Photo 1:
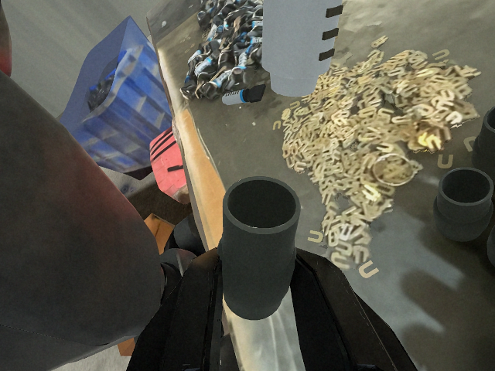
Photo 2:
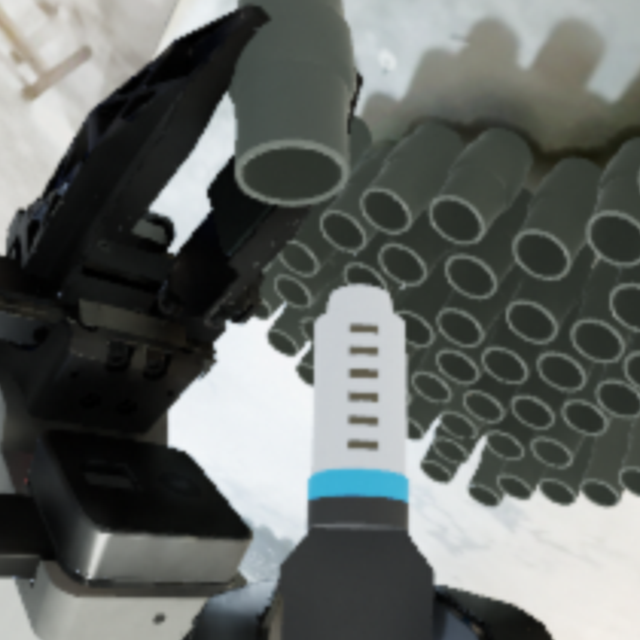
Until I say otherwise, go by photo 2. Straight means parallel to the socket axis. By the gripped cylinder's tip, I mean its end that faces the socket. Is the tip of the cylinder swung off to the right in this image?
Yes.

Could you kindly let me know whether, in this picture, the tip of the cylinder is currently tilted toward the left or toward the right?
The tip is tilted toward the right.

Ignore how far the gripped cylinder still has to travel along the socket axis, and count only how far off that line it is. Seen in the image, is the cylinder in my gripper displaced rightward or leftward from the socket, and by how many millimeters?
Rightward, 11.2 mm

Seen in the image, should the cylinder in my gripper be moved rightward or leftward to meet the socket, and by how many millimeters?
Leftward, 11.2 mm

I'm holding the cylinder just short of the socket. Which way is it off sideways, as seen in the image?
Right.

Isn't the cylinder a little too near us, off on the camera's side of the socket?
Yes
